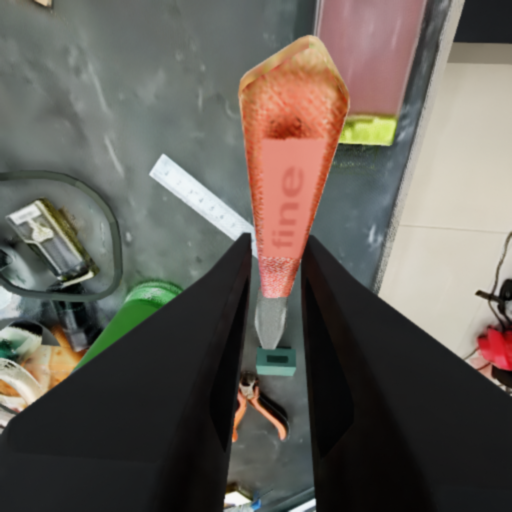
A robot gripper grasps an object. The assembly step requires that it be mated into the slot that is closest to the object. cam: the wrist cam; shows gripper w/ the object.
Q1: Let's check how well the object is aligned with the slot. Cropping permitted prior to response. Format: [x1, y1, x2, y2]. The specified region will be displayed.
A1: [210, 290, 310, 390]
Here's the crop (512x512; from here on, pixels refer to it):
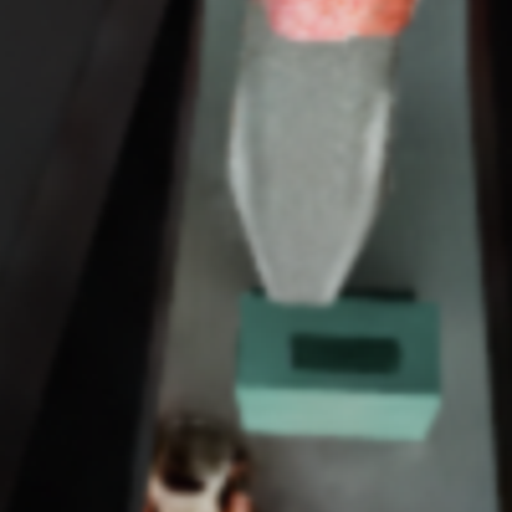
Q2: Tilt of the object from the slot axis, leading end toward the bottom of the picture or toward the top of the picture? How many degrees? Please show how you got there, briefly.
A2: Leading end at (300, 298)
50 mm back along its center line: (312, 178)
If it were straight, that would be at (299, 185)
The difference has a component of 7.8 px toward the top of the picture
At about 8.67 px/mm, that's 7.8 / 8.67 = 0.9 mm
Its rear end leans asin(0.9 / 50) = 1° that way, so its leading end points toward the bottom of the picture
So: Down, 1°
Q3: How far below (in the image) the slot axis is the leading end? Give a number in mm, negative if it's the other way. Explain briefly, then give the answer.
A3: Leading end at (300, 298), slot at (343, 354)
Gap along the axis ≈ 24.9 mm
Pushed straight in, it lands at (300, 338)
Its miss has a component of 16.3 px toward the top of the picture
Scale that way ≈ 6.63 px/mm
Offset = 16.3 / 6.63 = 2.5 mm
So: -2.5
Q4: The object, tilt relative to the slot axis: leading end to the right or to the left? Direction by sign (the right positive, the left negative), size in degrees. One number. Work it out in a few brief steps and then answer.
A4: Leading end at (300, 298)
50 mm back along its center line: (312, 178)
If it were straight, that would be at (299, 185)
The difference has a component of 12.9 px to the right
At about 8.86 px/mm, that's 12.9 / 8.86 = 1.5 mm
Its rear end leans asin(1.5 / 50) = 2° that way, so its leading end points to the left
So: -2
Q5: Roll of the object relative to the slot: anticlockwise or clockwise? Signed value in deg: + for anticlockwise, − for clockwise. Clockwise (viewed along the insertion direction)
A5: 0
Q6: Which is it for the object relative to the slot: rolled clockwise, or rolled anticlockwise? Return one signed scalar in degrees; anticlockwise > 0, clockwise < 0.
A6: 0
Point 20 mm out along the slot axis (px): (347, 324)
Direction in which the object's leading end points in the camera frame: [0.01, 0.55, 0.83]
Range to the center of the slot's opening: 23.5 cm
